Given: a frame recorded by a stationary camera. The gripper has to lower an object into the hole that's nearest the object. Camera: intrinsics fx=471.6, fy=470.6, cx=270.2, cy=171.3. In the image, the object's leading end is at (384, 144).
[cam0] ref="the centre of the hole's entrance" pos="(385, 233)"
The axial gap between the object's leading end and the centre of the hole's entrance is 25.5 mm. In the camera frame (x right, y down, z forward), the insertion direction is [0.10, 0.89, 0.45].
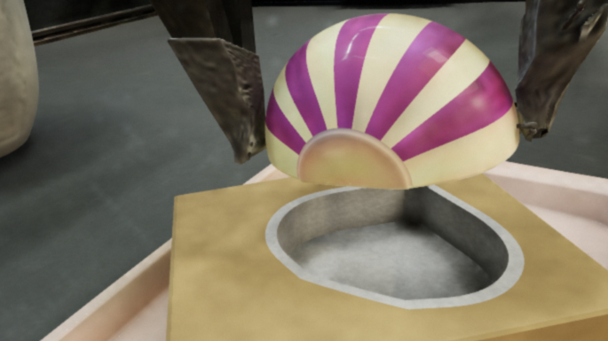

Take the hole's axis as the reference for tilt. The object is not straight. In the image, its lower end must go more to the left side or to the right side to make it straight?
left
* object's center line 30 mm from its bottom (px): (367, 15)
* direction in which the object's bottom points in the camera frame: [0.22, 0.88, 0.43]
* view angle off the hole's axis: 56 degrees
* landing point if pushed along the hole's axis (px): (383, 234)
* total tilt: 7 degrees
